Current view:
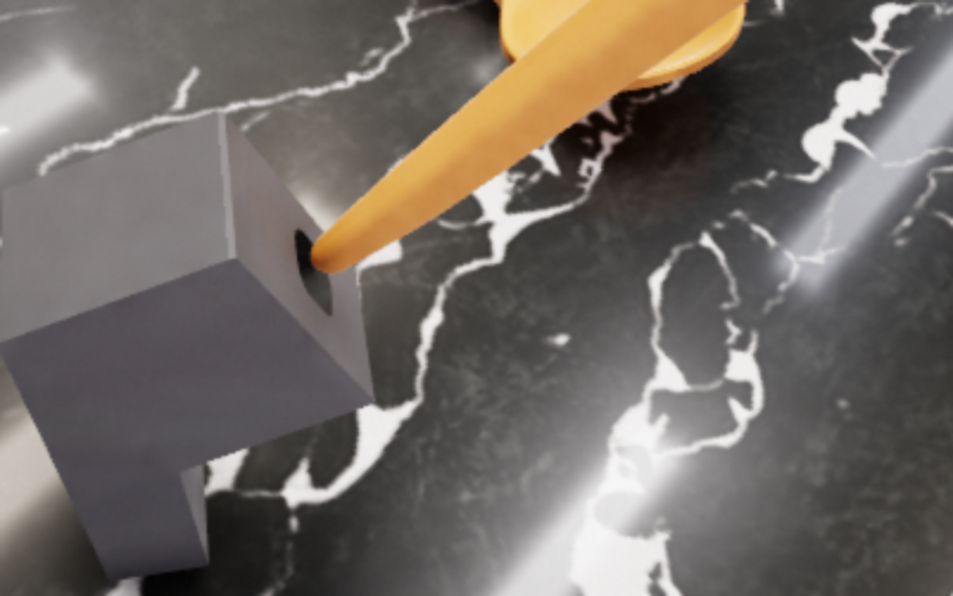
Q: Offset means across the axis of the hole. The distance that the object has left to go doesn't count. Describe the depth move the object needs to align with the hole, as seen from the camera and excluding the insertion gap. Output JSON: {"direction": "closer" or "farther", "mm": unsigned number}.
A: {"direction": "farther", "mm": 1.3}

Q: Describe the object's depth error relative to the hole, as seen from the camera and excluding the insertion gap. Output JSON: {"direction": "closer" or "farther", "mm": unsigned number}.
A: {"direction": "closer", "mm": 1.3}

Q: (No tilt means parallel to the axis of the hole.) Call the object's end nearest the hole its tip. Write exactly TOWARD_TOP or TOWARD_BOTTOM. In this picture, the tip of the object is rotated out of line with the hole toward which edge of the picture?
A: TOWARD_BOTTOM

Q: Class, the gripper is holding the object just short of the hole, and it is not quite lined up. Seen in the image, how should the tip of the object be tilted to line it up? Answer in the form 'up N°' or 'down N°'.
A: up 15°

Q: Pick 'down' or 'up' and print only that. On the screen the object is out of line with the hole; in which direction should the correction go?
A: down

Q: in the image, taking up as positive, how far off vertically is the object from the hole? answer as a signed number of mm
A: +0.8 mm

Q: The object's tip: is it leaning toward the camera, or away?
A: away

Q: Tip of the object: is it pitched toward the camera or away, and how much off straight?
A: Away, 19°

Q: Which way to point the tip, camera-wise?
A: Toward the camera.
